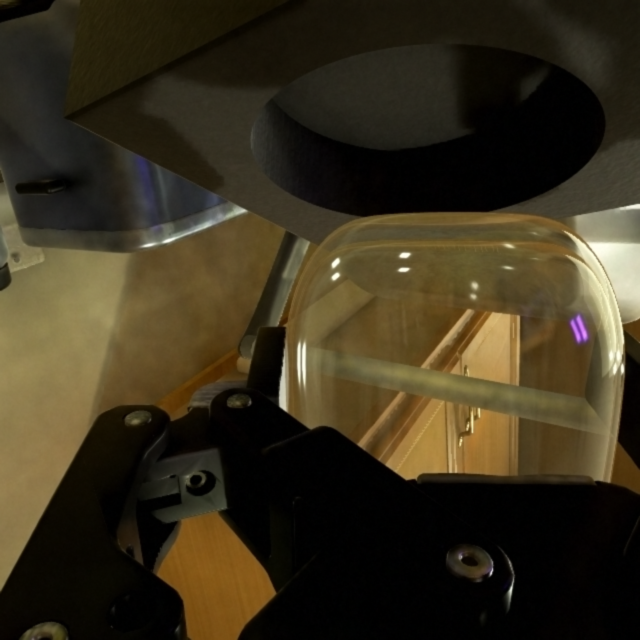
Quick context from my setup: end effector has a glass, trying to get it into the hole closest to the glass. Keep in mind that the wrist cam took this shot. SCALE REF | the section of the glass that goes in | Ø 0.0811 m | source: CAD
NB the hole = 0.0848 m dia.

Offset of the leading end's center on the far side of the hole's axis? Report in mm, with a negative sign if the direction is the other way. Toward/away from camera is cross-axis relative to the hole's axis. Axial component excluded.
+6
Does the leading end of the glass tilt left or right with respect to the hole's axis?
right
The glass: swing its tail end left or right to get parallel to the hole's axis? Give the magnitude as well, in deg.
right, 2°
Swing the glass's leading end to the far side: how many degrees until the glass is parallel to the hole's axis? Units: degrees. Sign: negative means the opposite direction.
+18
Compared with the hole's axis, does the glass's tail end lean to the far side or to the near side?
far side
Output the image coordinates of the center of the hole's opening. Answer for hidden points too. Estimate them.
(419, 156)
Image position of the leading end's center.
(449, 218)
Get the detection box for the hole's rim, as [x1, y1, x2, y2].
[251, 43, 604, 220]
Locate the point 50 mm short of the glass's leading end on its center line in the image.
(443, 411)
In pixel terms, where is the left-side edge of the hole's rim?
(257, 164)
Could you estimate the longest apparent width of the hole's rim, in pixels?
353 px
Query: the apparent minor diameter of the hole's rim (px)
175 px
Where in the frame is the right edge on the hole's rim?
(599, 146)
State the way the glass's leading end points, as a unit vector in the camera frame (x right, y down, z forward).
[0.01, -1.00, -0.10]
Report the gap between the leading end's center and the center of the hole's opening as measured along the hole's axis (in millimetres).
14 mm
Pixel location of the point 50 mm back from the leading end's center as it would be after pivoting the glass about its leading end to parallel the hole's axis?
(450, 416)
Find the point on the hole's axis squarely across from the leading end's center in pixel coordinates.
(419, 209)
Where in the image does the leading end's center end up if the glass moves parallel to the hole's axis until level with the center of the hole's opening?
(448, 166)
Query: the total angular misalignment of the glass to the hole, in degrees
18°
